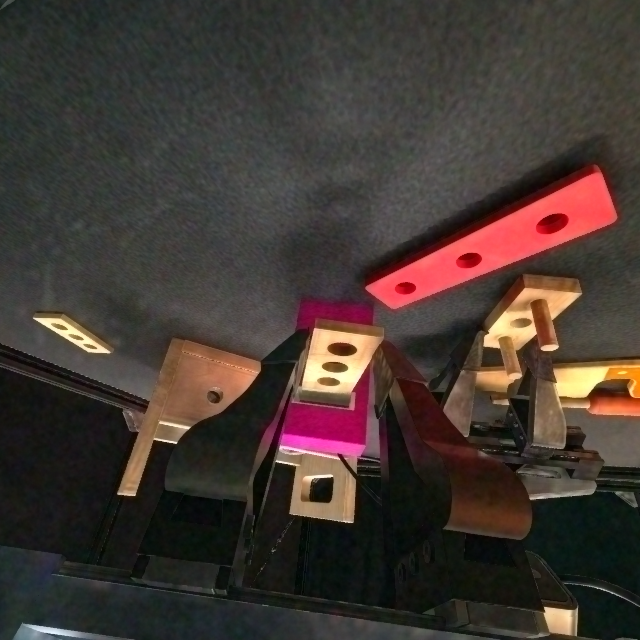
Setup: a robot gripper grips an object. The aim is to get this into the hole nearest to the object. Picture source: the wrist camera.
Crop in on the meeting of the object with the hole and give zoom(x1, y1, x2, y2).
zoom(240, 310, 370, 440)
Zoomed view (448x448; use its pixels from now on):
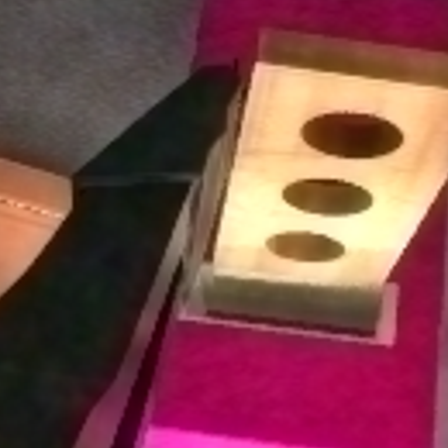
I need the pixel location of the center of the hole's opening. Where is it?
(284, 300)
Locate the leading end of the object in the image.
(297, 264)
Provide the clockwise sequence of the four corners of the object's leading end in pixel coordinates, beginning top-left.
(215, 238), (380, 261), (379, 289), (211, 267)
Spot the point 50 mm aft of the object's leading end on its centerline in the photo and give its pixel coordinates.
(348, 132)
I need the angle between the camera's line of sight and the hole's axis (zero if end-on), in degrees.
18 deg
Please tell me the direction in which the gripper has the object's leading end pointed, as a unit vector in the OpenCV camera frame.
[-0.12, 0.52, 0.85]
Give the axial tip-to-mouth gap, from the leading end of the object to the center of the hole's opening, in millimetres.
1.9 mm
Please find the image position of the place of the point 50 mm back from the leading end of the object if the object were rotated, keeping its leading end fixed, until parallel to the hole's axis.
(294, 135)
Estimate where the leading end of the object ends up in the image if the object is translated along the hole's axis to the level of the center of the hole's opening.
(297, 267)
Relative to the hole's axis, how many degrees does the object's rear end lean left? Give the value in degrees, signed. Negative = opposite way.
-8
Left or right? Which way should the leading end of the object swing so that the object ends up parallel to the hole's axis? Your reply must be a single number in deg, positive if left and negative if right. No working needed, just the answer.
-8
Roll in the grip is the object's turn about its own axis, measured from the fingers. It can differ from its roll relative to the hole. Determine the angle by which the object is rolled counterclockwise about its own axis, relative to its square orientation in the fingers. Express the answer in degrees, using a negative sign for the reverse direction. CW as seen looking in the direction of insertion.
1
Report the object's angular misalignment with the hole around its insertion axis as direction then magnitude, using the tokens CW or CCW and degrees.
CCW 2
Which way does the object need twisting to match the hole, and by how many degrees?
Clockwise, 2°
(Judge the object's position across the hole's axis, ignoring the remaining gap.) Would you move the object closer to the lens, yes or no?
Yes
